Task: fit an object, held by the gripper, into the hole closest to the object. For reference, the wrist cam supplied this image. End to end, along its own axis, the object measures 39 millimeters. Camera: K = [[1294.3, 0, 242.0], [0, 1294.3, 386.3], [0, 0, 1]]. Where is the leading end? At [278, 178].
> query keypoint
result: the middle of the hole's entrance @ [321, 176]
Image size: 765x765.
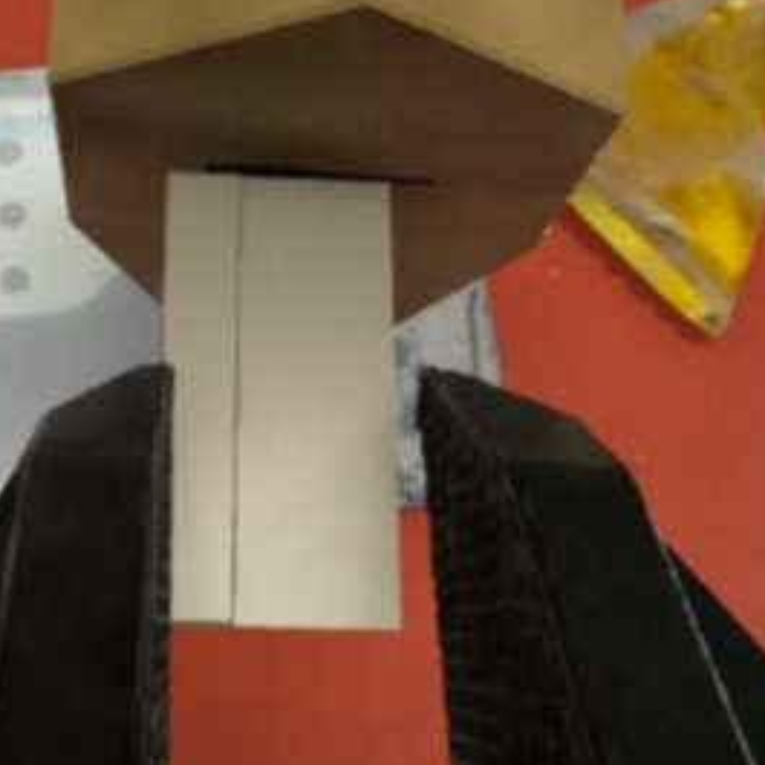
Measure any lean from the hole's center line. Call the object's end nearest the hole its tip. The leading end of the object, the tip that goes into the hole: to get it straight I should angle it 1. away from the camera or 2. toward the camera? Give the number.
2
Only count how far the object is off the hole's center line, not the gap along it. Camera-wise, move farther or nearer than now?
Farther
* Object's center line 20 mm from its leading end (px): [277, 395]
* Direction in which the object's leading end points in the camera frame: [0.02, -0.94, 0.33]
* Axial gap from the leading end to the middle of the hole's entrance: 2 mm
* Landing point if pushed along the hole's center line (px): [279, 159]
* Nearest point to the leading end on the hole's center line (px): [321, 196]
